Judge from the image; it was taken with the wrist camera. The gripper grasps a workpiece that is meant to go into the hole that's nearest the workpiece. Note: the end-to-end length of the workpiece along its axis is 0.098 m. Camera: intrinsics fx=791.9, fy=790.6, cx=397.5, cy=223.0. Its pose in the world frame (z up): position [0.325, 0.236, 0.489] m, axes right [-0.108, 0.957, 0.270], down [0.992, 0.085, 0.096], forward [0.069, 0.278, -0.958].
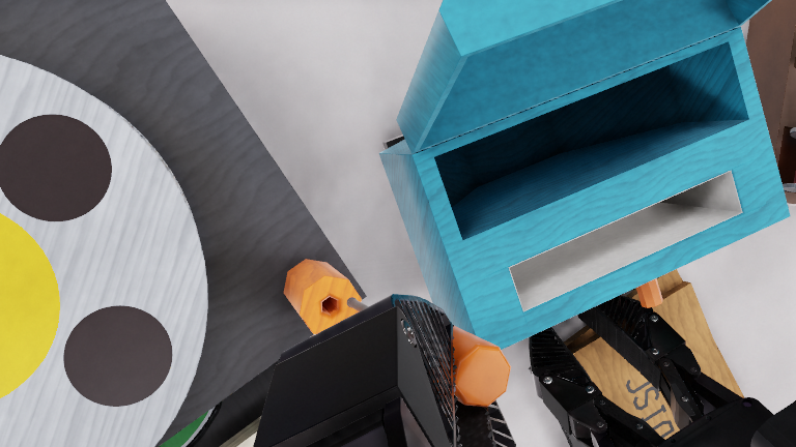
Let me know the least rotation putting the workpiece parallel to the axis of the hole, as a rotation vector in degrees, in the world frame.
[5, 1, 0]

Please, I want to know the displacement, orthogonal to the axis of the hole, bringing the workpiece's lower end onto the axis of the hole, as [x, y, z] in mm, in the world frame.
[6.6, -1.4, 0.0]

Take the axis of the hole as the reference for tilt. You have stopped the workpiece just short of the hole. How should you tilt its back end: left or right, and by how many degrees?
Left, 5°

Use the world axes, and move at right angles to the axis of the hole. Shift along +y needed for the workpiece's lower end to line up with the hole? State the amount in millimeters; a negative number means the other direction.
-1.4

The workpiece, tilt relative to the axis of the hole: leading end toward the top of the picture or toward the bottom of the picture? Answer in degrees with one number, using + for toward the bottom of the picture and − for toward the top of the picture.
1

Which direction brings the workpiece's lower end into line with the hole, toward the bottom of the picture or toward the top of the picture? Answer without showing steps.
Down

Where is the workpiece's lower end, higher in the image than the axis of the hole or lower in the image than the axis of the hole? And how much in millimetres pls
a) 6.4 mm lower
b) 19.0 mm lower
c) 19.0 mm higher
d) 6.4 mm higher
d

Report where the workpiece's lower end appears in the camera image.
[350, 301]

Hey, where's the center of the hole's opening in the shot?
[331, 306]

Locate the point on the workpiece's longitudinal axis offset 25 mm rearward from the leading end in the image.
[375, 315]

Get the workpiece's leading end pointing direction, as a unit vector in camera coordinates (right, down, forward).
[-0.36, -0.08, 0.93]

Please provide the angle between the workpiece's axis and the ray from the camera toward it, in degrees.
20

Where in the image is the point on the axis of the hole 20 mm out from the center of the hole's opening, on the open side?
[342, 318]

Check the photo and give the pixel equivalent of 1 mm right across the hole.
2.7

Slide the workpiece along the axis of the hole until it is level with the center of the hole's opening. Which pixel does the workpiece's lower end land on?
[336, 289]

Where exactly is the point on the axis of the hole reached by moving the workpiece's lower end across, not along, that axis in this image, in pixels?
[344, 320]
